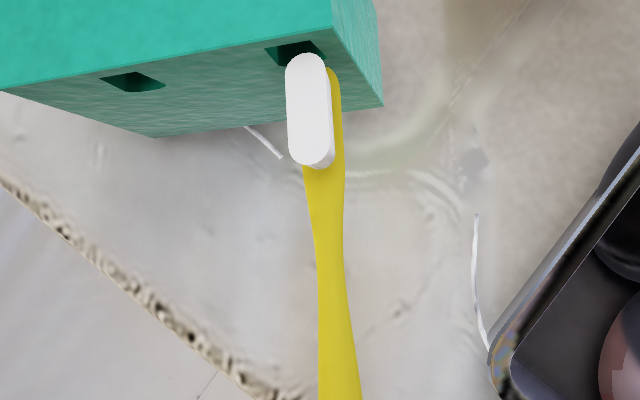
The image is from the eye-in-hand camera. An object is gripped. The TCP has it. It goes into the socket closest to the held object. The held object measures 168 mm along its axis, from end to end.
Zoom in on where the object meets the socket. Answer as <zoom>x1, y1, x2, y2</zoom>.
<zoom>170, 0, 440, 270</zoom>
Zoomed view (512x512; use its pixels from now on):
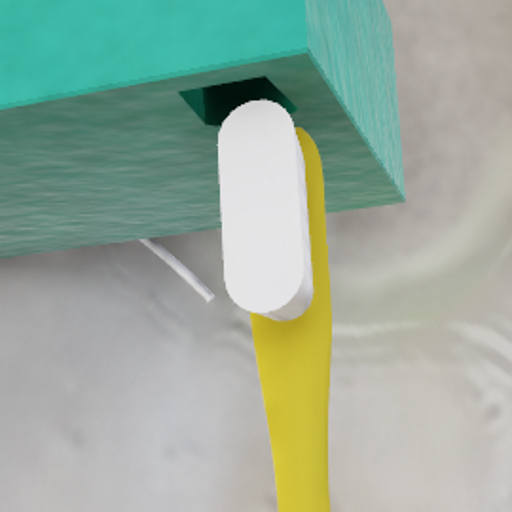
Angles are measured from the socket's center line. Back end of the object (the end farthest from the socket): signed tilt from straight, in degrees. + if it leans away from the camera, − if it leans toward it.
-7°
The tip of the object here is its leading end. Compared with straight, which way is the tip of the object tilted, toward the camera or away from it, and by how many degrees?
Away from the camera, 7°
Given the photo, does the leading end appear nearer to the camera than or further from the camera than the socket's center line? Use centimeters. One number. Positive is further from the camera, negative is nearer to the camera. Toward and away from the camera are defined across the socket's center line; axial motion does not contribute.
-0.16
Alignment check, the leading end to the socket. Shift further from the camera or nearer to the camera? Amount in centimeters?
Further, 0.16 cm
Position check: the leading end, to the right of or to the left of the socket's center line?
Right
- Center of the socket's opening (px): [239, 104]
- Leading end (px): [268, 117]
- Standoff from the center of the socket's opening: 0.28 cm
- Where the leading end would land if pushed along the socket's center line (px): [267, 98]
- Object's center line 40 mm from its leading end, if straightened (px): [287, 400]
